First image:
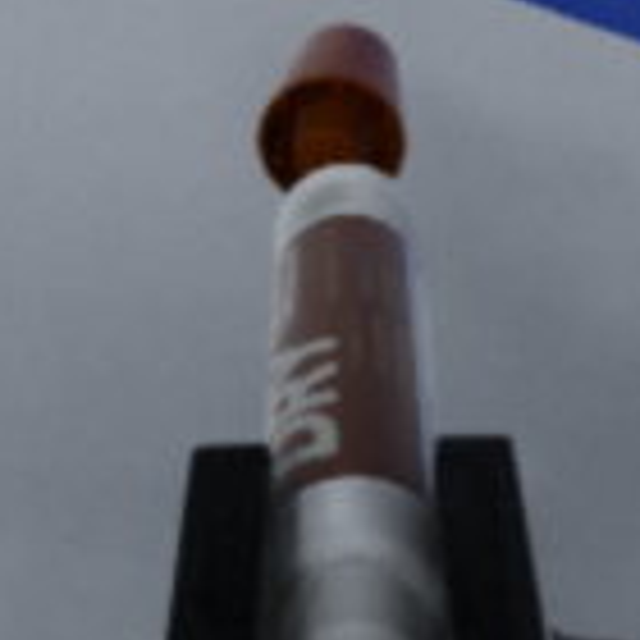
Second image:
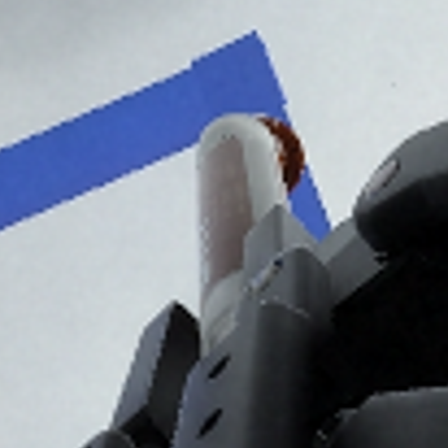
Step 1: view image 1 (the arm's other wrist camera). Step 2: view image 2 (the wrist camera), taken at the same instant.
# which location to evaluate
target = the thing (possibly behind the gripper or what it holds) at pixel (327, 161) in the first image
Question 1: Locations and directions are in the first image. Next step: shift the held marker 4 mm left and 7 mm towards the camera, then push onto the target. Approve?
Not yet. Swing the held marker's back end 4° left and 7° away from the camera, pivoting on its leading end. Then make that move, and slide it straight on.
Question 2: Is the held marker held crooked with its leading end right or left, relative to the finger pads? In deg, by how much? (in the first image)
0°
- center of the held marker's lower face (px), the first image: (347, 229)
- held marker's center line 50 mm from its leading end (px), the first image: (351, 408)
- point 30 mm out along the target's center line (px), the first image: (303, 276)
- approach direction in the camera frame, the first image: [0.08, -0.38, 0.92]
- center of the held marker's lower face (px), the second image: (235, 152)
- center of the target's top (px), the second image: (265, 164)
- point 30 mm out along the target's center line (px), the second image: (274, 192)
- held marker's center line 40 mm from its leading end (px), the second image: (244, 220)
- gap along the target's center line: 5 mm
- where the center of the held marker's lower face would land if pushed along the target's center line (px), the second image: (235, 149)
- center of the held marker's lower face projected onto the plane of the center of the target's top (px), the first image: (350, 213)
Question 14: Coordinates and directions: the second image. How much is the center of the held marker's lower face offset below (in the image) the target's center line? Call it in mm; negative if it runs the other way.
-3
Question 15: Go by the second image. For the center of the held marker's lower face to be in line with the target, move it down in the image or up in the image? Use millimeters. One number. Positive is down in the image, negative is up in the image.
3
